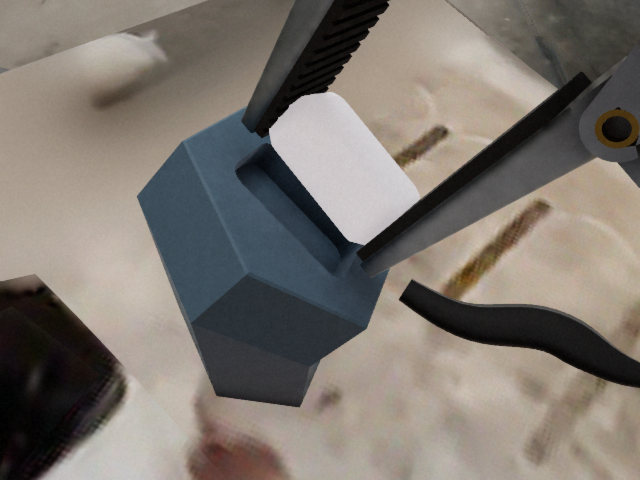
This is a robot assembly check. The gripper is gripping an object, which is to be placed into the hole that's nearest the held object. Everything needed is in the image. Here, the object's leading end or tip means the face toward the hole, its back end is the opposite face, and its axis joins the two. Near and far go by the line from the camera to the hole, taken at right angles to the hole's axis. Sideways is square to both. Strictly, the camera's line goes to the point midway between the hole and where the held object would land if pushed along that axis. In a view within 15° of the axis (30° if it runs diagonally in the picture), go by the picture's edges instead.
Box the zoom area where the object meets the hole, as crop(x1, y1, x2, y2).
crop(200, 130, 430, 360)
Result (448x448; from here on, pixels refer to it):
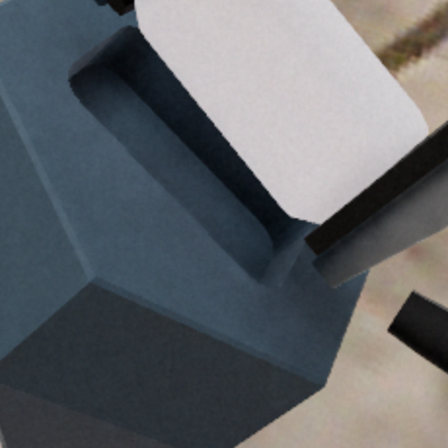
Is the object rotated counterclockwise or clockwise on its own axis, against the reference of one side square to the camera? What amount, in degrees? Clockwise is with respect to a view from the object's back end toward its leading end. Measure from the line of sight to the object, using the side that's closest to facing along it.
9° clockwise
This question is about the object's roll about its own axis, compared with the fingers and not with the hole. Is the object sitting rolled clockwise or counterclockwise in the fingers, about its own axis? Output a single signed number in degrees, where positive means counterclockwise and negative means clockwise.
-1
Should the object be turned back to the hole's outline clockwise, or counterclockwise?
counterclockwise
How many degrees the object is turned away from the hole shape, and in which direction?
12° clockwise
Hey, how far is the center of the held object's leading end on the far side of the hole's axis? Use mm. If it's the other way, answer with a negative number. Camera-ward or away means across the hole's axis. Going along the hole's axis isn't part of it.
-2.8
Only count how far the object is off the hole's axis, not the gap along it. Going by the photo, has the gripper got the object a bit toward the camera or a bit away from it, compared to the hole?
A bit toward the camera, 2.8 mm.
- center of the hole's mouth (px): (200, 150)
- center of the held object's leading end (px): (244, 107)
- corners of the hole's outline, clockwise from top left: (55, 76), (135, 17), (321, 211), (274, 301)
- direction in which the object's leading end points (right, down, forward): [-0.65, 0.56, 0.52]
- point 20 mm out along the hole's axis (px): (293, 66)
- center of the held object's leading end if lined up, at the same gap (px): (253, 103)
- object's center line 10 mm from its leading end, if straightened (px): (293, 62)
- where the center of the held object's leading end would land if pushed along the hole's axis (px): (192, 155)
